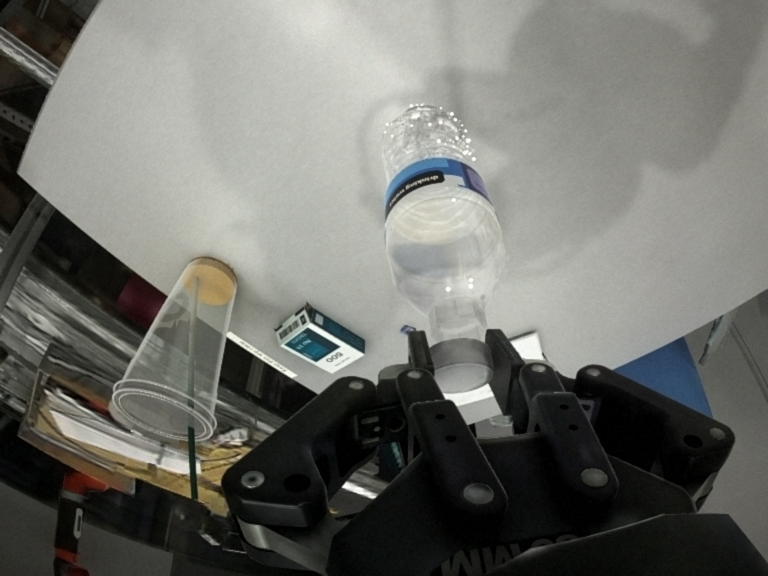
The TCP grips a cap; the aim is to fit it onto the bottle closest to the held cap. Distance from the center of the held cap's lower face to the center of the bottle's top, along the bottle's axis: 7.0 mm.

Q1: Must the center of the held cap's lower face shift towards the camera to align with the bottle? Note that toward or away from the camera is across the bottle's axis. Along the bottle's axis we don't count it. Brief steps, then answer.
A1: Leading end at [456, 354], bottle at [459, 332]
Gap along the axis ≈ 7.0 mm
Pushed straight on, it lands at [454, 341]
Its miss has a component of 8.8 px away from the camera
Scale that way ≈ 1.39 px/mm
Offset = 8.8 / 1.39 = 6.3 mm
So: Yes

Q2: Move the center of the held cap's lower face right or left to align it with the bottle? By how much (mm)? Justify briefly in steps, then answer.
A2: Leading end at [456, 354], bottle at [459, 332]
Gap along the axis ≈ 7.0 mm
Pushed straight on, it lands at [454, 341]
Its miss has a component of 6.4 px left
Scale that way ≈ 2.33 px/mm
Offset = 6.4 / 2.33 = 2.7 mm
So: 2.7 mm right

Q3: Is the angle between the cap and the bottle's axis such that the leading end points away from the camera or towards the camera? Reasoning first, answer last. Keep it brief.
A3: If it were straight, the cap would be seen about 56° from end-on
It's seen about 62° from end-on
Its tail end leans 62 - 56 = 6° away from the camera, so its leading end points towards the camera
So: Towards

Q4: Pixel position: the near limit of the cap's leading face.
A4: [453, 337]

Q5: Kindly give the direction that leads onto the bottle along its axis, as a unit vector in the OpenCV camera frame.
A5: [0.00, -0.71, 0.70]

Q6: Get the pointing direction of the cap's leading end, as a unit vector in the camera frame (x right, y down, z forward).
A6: [-0.01, -0.78, 0.62]

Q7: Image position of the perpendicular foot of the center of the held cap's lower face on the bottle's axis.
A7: [461, 345]

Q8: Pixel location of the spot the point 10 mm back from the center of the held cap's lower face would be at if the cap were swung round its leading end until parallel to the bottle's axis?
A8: [458, 374]
